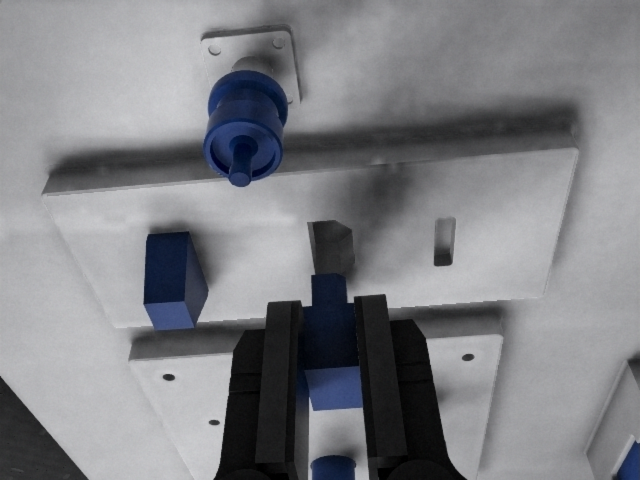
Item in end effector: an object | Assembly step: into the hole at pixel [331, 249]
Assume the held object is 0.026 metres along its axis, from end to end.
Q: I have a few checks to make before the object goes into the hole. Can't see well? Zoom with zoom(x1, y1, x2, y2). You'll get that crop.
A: zoom(180, 190, 470, 480)
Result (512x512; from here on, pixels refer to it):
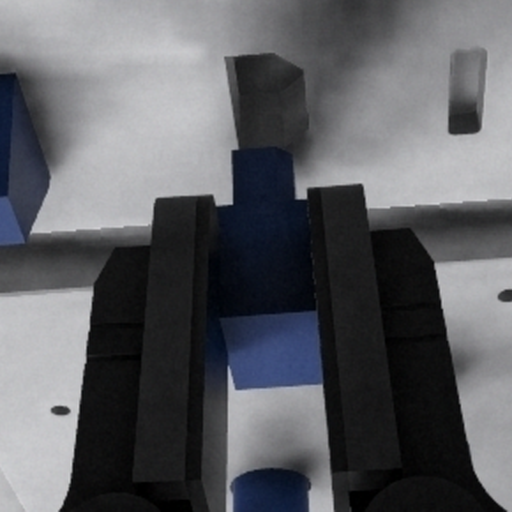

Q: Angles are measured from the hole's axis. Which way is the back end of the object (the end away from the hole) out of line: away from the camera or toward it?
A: Away from the camera

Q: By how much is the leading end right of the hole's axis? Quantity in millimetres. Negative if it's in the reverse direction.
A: -0.6

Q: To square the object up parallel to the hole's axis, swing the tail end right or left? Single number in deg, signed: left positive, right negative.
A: 1

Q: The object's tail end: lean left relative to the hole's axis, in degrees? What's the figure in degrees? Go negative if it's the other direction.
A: -1

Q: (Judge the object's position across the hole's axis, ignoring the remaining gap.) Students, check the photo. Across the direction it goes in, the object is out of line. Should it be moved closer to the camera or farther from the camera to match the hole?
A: Closer

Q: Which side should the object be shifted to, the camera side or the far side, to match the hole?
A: The camera side, 10.4 mm.

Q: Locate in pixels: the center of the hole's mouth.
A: (267, 104)

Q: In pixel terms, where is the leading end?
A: (266, 181)

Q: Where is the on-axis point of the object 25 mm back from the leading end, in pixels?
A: (274, 346)

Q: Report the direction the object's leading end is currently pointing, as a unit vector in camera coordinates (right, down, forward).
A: [-0.03, -0.78, 0.63]

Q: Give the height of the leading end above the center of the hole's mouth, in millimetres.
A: 4.9 mm

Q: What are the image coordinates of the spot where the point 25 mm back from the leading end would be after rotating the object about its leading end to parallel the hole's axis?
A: (272, 337)

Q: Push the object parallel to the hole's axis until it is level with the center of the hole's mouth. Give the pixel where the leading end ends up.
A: (265, 155)

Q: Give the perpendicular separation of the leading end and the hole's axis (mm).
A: 10.4 mm
